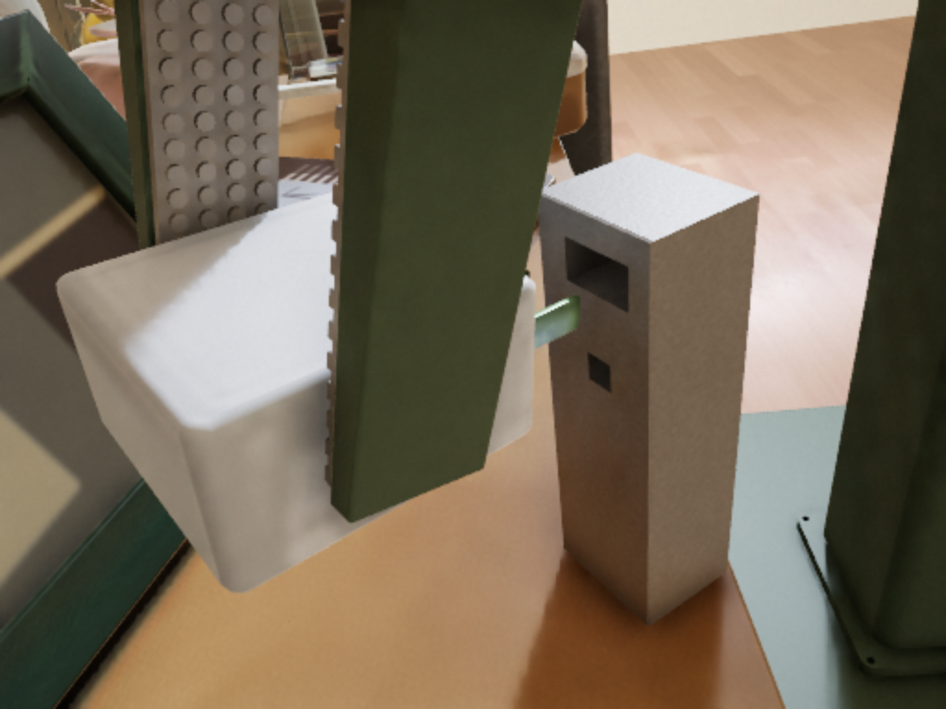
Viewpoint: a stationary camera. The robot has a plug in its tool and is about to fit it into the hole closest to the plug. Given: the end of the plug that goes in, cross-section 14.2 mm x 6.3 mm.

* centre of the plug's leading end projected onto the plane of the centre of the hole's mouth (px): [586, 281]
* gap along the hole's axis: 8.0 mm
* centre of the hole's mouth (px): [595, 273]
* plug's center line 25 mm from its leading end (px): [441, 347]
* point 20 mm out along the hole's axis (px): [505, 315]
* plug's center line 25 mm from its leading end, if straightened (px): [433, 351]

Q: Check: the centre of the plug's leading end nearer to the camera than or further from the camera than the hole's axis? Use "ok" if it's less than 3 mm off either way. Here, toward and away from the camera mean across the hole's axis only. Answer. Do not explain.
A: further
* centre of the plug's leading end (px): [551, 297]
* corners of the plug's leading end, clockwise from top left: [525, 267], [581, 296], [579, 327], [524, 298]

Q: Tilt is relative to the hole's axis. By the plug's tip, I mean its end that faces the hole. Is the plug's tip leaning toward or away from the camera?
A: It's leaning away from the camera.

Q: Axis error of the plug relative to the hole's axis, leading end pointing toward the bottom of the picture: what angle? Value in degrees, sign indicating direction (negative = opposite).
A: 0
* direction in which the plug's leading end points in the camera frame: [0.77, -0.37, 0.52]
